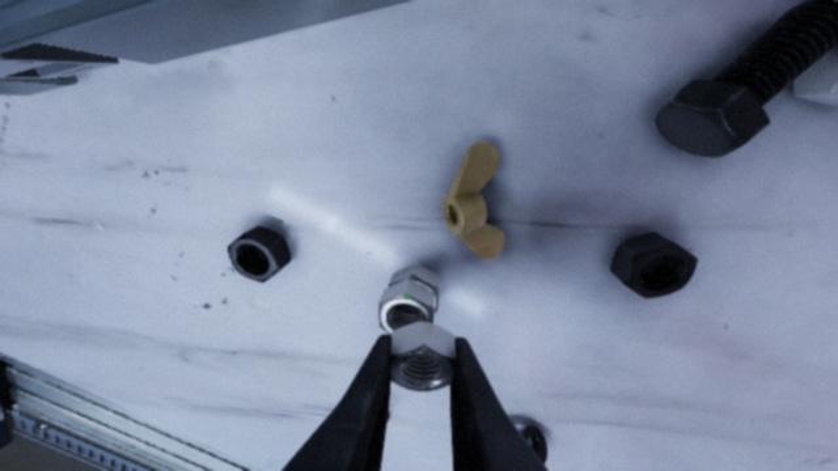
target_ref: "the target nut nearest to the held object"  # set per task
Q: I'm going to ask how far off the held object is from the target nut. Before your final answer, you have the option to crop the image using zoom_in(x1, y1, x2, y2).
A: zoom_in(360, 210, 550, 400)
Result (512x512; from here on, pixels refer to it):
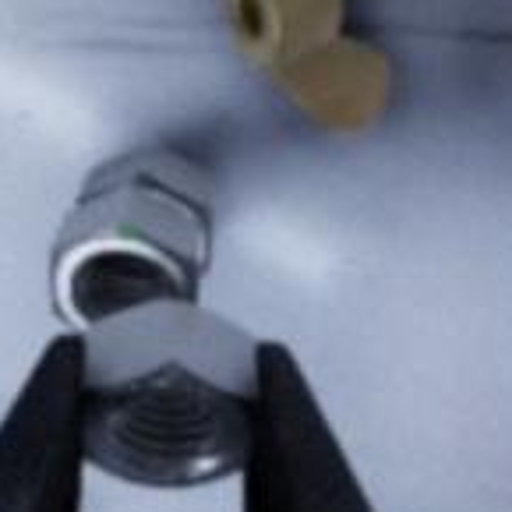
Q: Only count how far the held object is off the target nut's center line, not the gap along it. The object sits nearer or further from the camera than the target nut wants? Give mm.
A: Nearer, 2 mm.
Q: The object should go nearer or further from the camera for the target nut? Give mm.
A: Further, 2 mm.
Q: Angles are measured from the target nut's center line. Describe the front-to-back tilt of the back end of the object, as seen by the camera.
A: Leaning away from the camera
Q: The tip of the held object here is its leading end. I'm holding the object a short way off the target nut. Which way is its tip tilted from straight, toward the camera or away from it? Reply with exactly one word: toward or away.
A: toward
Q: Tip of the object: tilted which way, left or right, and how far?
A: 6° to the left
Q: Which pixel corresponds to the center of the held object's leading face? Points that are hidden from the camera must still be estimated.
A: [168, 357]
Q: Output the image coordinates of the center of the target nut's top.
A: [121, 294]
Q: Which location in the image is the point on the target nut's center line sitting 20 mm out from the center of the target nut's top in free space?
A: [96, 397]
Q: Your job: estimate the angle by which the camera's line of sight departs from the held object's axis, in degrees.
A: 52
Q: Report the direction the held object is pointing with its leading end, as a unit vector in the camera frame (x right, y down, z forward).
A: [0.03, -0.51, 0.86]
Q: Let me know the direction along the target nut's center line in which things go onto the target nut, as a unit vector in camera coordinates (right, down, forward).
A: [0.12, -0.40, 0.91]
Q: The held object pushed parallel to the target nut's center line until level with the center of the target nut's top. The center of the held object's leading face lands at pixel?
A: [176, 297]
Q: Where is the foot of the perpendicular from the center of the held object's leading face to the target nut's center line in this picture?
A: [106, 353]
